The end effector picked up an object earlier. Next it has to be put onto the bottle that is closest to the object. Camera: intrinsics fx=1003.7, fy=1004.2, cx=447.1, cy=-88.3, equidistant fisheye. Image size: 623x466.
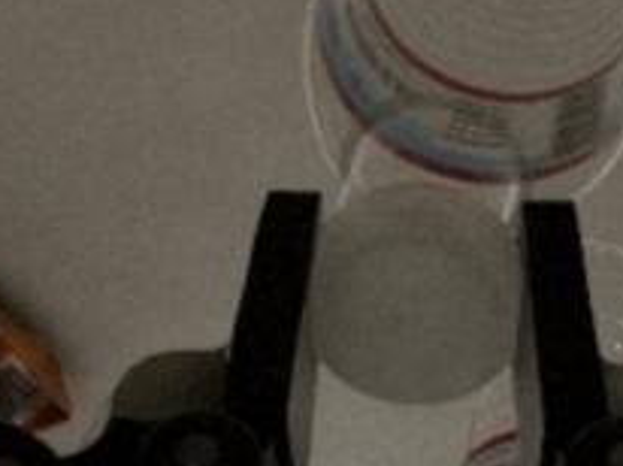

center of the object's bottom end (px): (416, 278)
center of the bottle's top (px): (420, 222)
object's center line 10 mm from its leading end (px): (415, 314)
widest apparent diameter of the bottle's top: 168 px
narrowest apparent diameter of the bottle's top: 132 px
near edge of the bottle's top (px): (441, 155)
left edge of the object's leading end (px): (311, 251)
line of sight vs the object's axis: 27 degrees
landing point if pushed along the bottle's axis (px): (422, 258)
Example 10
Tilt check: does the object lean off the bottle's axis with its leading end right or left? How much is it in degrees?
7 degrees left
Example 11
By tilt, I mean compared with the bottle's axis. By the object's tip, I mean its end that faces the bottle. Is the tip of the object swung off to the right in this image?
No.
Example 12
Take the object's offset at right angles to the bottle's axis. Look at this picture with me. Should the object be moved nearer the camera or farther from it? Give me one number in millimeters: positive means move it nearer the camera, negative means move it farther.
+5.8 mm
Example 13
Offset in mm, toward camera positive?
-5.8 mm
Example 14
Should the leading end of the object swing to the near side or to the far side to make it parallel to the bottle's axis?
near side
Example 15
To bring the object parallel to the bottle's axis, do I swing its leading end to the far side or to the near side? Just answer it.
near side
